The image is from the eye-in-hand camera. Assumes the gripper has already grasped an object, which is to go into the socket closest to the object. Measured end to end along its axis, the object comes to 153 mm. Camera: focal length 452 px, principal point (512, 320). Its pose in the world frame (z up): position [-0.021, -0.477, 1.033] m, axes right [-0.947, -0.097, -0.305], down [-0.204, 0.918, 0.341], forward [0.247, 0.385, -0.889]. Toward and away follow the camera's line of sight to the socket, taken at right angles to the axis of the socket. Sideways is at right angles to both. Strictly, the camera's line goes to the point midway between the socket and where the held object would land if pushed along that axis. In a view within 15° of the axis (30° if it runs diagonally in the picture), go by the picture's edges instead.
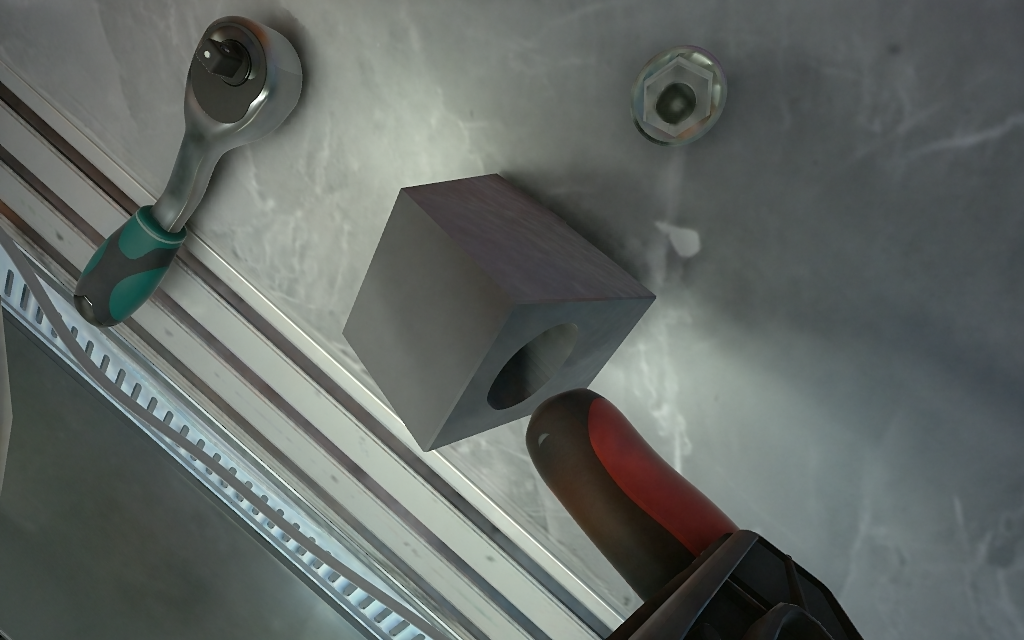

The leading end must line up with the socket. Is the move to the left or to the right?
Right

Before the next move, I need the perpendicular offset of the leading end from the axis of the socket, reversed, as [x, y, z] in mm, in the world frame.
[-2.0, -2.4, -1.8]

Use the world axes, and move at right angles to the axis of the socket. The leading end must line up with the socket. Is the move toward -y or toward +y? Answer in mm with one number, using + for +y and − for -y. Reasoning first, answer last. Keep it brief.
Move to the right ≈ 3.6 mm, along [-0.55, -0.67, -0.50]
Move away from the viewer ≈ 0.0 mm, along [-0.12, 0.65, -0.75]
y: 3.6 × -0.67 + 0.0 × 0.65 = -2.4 mm
So: -2.4

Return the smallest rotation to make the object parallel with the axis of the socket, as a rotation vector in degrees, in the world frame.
[1, 1, 1]

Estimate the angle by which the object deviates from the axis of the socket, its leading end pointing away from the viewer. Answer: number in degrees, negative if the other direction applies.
-2

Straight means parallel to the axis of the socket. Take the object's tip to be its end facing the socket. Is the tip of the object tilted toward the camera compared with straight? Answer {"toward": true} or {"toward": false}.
{"toward": true}

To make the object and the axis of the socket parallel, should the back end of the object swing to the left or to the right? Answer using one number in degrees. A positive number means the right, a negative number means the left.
0

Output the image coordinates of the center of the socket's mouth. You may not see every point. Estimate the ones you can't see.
(534, 368)

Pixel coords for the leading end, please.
(545, 406)

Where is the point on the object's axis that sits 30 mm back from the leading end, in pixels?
(659, 531)

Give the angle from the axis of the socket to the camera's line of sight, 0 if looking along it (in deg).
69 deg

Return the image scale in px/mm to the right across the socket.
4.7

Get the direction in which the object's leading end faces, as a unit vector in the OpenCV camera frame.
[-0.63, -0.65, 0.43]

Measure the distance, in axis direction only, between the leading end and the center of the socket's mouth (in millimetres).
7.6 mm

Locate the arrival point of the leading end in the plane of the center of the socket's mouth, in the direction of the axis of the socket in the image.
(522, 379)

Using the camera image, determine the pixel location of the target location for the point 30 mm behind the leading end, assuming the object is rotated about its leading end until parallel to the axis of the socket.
(659, 531)
